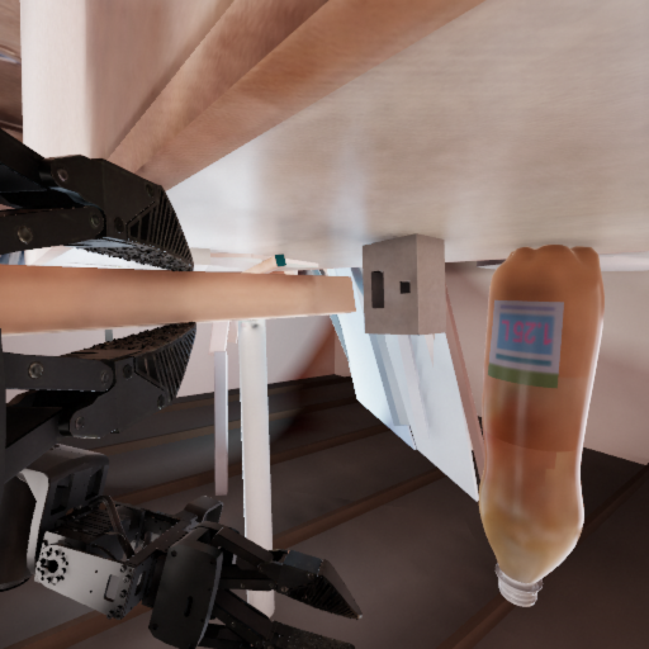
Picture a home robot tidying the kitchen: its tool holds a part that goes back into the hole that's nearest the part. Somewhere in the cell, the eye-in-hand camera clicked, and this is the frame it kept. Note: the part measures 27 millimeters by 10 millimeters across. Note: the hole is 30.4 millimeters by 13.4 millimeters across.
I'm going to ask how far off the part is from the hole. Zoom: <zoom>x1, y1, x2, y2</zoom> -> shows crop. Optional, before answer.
<zoom>230, 210, 420, 400</zoom>
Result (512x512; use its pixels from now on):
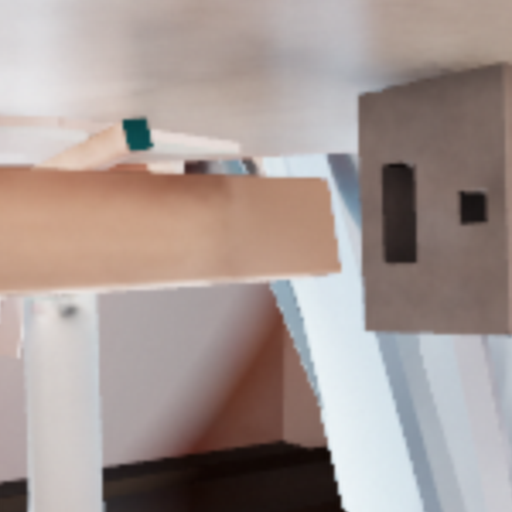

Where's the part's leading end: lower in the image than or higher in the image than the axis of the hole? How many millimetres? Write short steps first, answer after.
Leading end at (322, 228), hole at (399, 213)
Gap along the axis ≈ 32.5 mm
Pushed straight in, it lands at (399, 229)
Its miss has a component of 15.4 px down in the image
Scale that way ≈ 3.32 px/mm
Offset = 15.4 / 3.32 = 4.6 mm
Answer: 4.6 mm lower

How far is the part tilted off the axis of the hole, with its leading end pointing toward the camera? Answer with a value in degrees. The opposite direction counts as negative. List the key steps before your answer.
Leading end at (322, 228)
50 mm back along its center line: (187, 230)
If it were straight, that would be at (177, 226)
The difference has a component of 9.7 px toward the camera
At about 2.36 px/mm, that's 9.7 / 2.36 = 4.1 mm
Its tail end leans asin(4.1 / 50) = 5° that way, so its leading end points away from the camera
Answer: -5

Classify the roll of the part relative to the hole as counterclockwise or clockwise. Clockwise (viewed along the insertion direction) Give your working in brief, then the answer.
Across its leading end, its midline runs from (315, 181) to (328, 275)
Matched to the hole, that would run from (319, 180) to (324, 276)
So it's rolled about 7° counterclockwise
Answer: Counterclockwise

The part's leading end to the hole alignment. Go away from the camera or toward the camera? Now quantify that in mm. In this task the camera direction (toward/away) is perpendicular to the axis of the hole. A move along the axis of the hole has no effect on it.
0.5 mm away

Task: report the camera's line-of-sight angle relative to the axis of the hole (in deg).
42

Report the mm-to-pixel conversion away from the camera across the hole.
2.5

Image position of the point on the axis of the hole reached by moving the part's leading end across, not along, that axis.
(321, 211)
